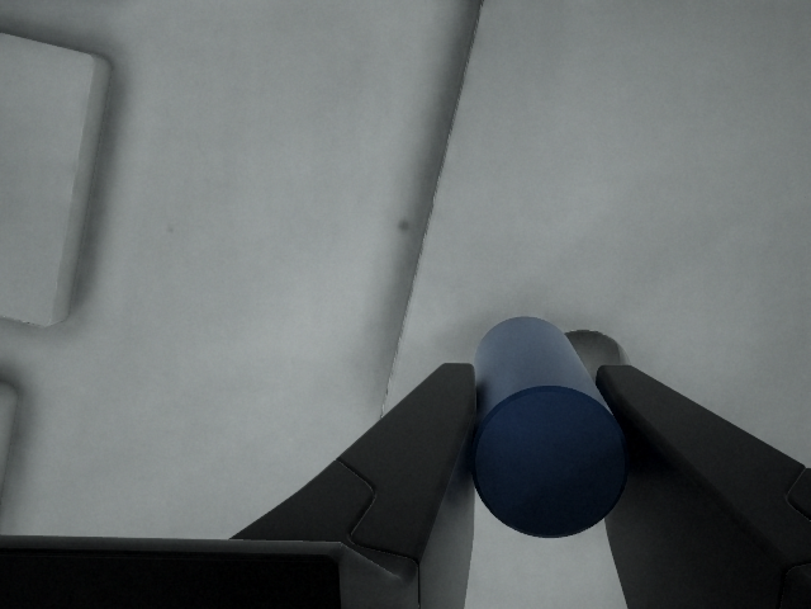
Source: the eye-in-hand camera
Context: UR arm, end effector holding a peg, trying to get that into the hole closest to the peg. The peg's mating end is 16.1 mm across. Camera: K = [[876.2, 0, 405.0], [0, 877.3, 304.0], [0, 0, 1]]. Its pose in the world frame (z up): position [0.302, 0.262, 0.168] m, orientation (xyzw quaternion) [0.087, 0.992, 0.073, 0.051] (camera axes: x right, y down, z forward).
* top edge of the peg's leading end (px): [525, 315]
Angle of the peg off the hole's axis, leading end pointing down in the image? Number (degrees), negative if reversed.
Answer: 1.6
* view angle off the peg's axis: 11.5°
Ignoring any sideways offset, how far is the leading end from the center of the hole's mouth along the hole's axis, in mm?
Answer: Unclear from nearly end-on: probably 2 to 19 mm. A look from the side would help.
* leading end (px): [524, 366]
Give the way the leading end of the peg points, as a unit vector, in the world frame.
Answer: [0.01, 0.03, -1.00]
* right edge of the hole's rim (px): [632, 379]
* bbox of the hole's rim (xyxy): [533, 330, 631, 425]
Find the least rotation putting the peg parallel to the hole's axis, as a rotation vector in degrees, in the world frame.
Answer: [-2, 0, 0]
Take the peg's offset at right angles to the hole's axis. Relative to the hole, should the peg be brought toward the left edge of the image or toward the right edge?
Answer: It should be brought toward the right edge.
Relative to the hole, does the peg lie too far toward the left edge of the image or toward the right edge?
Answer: It lies too far toward the left edge.
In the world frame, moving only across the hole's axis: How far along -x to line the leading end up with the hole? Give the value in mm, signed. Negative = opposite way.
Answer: 9.5
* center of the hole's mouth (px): [582, 378]
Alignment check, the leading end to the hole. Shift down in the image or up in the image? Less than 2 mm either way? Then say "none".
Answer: down
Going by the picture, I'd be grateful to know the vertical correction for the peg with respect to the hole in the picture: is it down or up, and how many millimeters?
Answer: Down, 4.8 mm
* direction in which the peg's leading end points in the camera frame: [0.09, -0.13, 0.99]
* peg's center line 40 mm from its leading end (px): [542, 436]
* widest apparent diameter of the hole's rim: 100 px
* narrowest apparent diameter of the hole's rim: 95 px
